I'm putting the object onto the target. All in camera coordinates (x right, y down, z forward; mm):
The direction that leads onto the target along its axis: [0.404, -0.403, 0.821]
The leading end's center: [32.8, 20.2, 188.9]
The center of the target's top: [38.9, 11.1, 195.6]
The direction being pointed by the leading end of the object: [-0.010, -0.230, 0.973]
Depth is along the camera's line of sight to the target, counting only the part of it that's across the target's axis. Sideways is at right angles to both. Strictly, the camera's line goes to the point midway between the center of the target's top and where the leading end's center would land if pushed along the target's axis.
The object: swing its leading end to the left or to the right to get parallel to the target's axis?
right
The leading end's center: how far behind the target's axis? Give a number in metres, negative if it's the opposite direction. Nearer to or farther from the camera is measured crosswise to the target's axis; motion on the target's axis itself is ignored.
0.005
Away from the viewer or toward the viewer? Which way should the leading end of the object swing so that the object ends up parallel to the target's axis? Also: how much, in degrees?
toward, 21°
